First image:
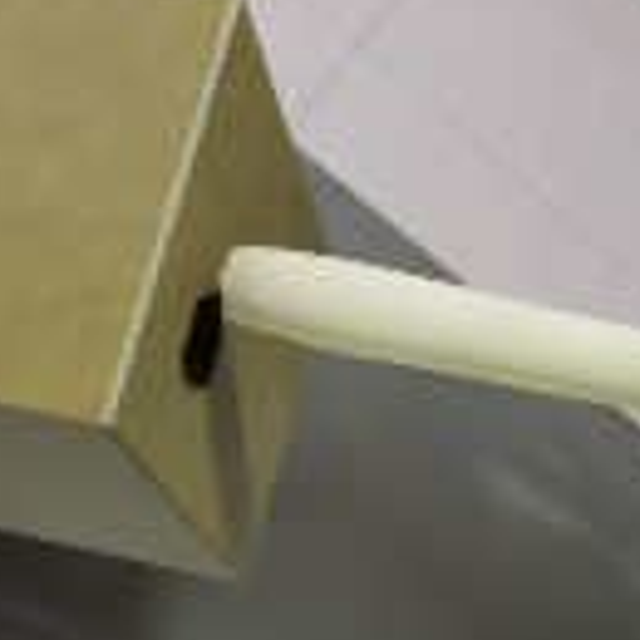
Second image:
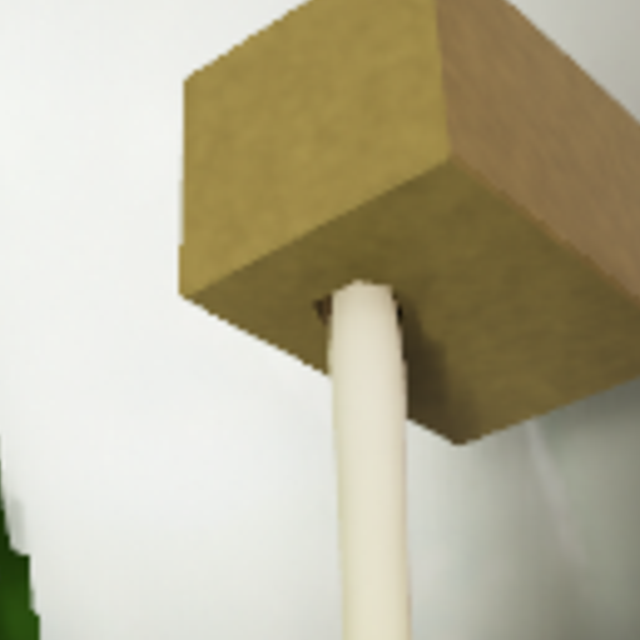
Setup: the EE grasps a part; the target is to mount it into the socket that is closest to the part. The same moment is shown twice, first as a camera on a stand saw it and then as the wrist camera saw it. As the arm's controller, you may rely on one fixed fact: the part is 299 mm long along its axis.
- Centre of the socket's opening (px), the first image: [202, 345]
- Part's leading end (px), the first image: [219, 278]
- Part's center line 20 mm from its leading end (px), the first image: [492, 338]
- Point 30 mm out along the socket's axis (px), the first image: [602, 434]
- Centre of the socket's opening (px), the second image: [358, 310]
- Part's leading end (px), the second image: [363, 287]
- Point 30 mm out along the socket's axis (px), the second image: [372, 603]
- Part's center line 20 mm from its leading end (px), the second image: [371, 482]
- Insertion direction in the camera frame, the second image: [-0.03, -0.93, 0.37]
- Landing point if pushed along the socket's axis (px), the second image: [363, 278]
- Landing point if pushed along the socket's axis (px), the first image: [205, 275]
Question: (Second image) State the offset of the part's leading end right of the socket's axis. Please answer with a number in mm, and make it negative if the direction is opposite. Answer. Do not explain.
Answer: 0.6
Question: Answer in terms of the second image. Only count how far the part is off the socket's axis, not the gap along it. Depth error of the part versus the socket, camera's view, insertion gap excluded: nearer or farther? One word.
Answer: nearer
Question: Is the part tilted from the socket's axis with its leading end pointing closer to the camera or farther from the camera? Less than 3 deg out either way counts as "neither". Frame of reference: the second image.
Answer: neither
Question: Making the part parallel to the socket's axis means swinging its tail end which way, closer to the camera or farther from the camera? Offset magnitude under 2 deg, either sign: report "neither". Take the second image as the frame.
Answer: neither
